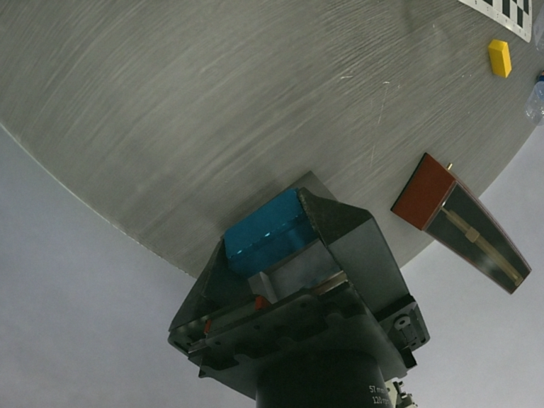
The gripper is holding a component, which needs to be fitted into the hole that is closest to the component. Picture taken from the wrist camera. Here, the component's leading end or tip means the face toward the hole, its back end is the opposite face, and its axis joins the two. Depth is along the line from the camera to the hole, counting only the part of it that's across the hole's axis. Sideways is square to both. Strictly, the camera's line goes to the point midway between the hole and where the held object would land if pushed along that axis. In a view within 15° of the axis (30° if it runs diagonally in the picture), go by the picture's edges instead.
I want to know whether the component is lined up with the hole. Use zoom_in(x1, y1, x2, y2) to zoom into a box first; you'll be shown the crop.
zoom_in(220, 160, 420, 360)
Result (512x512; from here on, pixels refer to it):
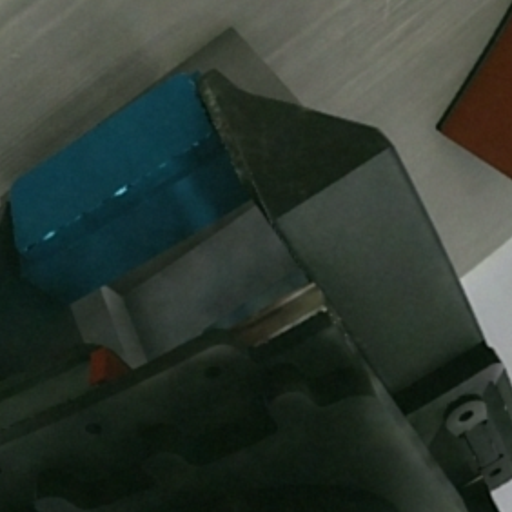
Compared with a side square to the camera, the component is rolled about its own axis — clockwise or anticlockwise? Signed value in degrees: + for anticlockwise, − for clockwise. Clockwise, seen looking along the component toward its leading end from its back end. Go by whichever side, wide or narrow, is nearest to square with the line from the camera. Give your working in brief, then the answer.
Across its leading end, its midline runs from [59, 263] to [248, 147]
Square to the camera, that would run from [70, 290] to [229, 125]
So it's rolled about 21° clockwise
Answer: -21
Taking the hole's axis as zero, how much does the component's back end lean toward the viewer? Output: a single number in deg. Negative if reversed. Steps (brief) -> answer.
If it were straight, the component would be seen about 43° from end-on
It's seen about 46° from end-on
Its back end leans 46 - 43 = 3° away from the viewer, so its leading end points toward the viewer
Answer: -3
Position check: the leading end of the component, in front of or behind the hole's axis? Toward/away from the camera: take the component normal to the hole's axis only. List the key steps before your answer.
Leading end at [150, 208], hole at [208, 262]
Gap along the axis ≈ 19.0 mm
Pushed straight in, it lands at [181, 238]
Its miss has a component of 35.8 px away from the viewer
Scale that way ≈ 2.72 px/mm
Offset = 35.8 / 2.72 = 13.2 mm
Answer: Behind
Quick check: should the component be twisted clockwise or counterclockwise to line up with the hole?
counterclockwise
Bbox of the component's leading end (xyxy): [52, 111, 270, 307]
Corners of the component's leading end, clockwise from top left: [52, 223], [229, 111], [270, 188], [66, 307]
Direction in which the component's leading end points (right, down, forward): [0.54, 0.60, 0.60]
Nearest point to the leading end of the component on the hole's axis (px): [177, 233]
